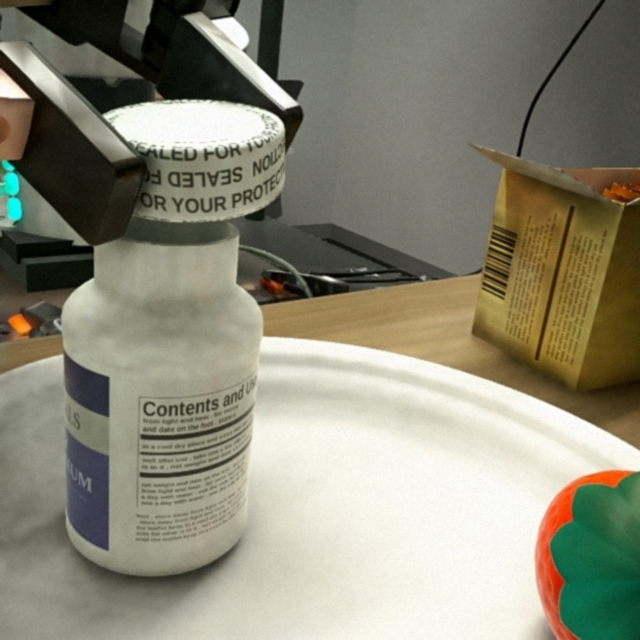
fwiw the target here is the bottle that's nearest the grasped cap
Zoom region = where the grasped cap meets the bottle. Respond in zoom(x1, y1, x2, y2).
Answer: zoom(0, 0, 360, 360)
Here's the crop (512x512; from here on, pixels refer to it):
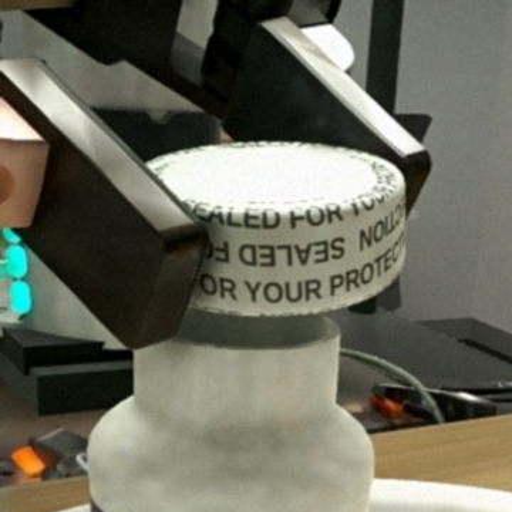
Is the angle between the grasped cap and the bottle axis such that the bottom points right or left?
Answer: right
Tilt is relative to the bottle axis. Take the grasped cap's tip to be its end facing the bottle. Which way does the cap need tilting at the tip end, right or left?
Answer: Left
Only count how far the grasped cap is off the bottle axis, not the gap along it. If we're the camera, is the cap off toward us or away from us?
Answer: toward us
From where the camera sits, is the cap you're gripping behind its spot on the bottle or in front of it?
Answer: In front
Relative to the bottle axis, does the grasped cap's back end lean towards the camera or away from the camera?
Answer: towards
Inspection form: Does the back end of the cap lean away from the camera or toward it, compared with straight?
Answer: The back end leans 8° toward the camera.
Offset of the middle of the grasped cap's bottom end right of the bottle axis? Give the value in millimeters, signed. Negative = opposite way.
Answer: 5
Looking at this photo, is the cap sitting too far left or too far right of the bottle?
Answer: It's sitting too far right.
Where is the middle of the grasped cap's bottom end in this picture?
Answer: (274, 271)
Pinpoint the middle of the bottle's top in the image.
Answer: (239, 321)
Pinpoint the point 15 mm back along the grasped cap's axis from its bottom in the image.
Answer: (269, 173)
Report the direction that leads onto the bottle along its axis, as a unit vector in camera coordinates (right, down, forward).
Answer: [-0.11, 0.93, 0.36]
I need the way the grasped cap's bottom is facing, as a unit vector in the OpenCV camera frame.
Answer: [-0.03, 0.87, 0.50]
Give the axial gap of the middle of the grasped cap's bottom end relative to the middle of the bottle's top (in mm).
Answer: 9 mm
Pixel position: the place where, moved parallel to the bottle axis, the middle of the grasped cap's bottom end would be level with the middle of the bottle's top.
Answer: (272, 329)
